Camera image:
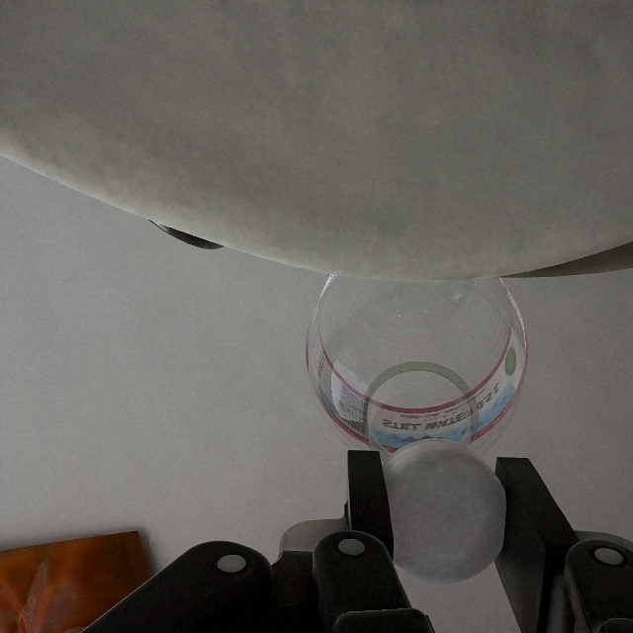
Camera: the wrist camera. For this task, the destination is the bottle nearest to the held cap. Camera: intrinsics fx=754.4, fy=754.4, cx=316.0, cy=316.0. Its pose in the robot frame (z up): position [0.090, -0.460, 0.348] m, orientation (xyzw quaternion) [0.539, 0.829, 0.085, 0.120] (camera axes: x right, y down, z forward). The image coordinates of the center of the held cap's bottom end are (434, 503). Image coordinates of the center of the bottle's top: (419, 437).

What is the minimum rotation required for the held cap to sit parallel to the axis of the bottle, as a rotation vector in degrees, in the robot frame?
[-1, 15, 0]
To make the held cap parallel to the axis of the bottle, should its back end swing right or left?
Left
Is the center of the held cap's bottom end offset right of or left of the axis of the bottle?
Right
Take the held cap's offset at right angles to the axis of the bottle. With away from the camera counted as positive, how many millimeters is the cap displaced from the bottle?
12.9 mm
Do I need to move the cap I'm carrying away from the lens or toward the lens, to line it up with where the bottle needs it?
I need to move it toward the lens.
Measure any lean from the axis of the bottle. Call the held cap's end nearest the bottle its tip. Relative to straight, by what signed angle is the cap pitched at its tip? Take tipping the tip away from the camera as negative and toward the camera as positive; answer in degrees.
-14°
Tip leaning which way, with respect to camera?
Away from the camera.
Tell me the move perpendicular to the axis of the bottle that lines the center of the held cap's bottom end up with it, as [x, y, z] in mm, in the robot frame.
[-10.2, -8.2, 0.0]
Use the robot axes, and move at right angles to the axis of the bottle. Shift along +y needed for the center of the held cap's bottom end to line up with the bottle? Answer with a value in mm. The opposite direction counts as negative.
-8.2
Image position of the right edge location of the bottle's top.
(471, 435)
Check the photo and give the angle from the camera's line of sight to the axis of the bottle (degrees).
25
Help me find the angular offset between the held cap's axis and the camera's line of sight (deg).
17
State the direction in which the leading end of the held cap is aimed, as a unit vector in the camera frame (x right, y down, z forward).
[0.02, -0.02, 1.00]
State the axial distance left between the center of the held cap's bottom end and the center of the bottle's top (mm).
5.9
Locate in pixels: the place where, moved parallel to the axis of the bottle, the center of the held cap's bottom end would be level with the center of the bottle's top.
(433, 490)
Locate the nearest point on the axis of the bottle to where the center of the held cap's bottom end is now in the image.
(420, 449)
